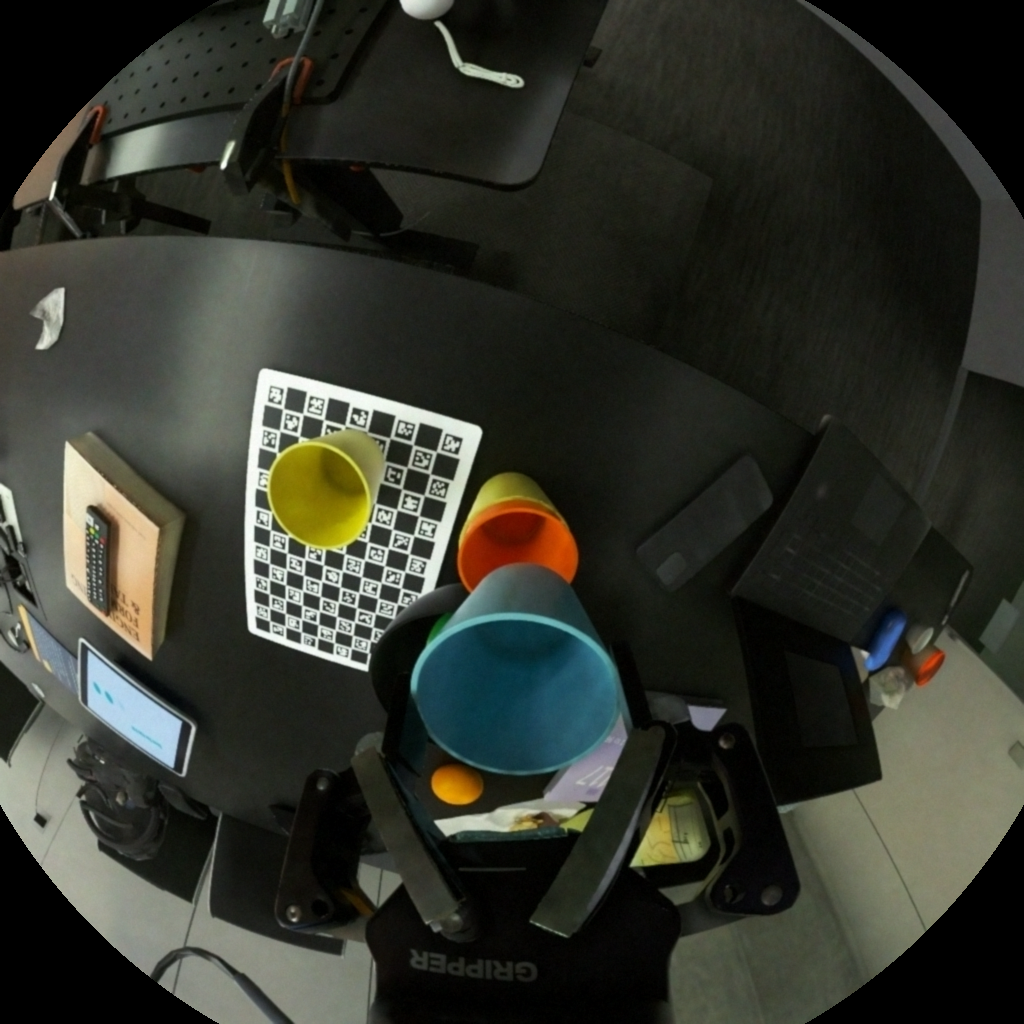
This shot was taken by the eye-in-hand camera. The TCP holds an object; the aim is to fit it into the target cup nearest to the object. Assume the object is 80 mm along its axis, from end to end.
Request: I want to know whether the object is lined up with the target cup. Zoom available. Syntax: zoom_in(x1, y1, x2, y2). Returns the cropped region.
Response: zoom_in(340, 470, 680, 810)
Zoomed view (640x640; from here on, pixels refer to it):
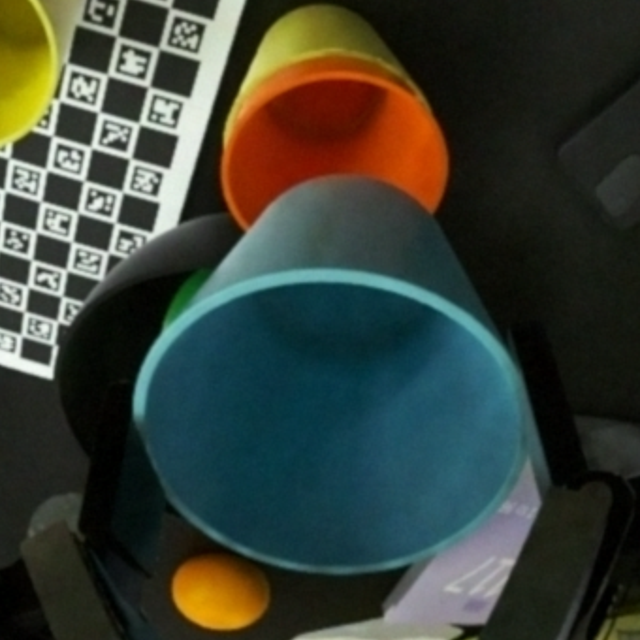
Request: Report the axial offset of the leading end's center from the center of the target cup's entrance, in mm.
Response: 50.3
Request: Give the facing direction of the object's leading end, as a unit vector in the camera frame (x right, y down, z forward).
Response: [0.07, -0.21, 0.98]
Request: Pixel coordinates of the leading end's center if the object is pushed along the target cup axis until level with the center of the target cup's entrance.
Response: [336, 176]
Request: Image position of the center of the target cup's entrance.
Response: [335, 176]
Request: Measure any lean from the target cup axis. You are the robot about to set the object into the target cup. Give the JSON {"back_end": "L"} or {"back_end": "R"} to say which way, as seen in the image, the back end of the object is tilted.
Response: {"back_end": "L"}
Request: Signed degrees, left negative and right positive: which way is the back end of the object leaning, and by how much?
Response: -5.5°
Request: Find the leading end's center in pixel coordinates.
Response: [347, 267]
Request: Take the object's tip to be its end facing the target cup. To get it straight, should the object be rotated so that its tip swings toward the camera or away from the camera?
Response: Toward the camera
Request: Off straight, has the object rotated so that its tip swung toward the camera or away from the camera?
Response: Away from the camera
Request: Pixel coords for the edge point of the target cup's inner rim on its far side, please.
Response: [346, 260]
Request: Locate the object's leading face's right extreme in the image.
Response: [447, 258]
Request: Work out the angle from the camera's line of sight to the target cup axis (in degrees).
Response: 31.6
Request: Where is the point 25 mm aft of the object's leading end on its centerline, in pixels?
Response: [343, 309]
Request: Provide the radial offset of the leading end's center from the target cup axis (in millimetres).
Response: 0.2
